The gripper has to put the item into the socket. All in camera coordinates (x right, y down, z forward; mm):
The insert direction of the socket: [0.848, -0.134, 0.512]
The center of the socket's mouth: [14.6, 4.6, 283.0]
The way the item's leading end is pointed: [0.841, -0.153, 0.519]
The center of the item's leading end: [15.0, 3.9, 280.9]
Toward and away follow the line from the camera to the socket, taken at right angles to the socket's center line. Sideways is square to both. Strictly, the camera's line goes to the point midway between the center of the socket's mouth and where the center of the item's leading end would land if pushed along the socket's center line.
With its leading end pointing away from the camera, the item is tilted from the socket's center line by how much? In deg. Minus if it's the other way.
0.4
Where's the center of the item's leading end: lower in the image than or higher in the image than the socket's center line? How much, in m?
0.001 m higher
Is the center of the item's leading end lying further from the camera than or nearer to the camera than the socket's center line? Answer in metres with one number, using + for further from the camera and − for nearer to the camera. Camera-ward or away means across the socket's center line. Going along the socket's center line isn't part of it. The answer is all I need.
-0.002
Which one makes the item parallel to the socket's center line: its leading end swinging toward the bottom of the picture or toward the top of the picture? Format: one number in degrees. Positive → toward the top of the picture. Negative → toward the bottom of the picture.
-1.2
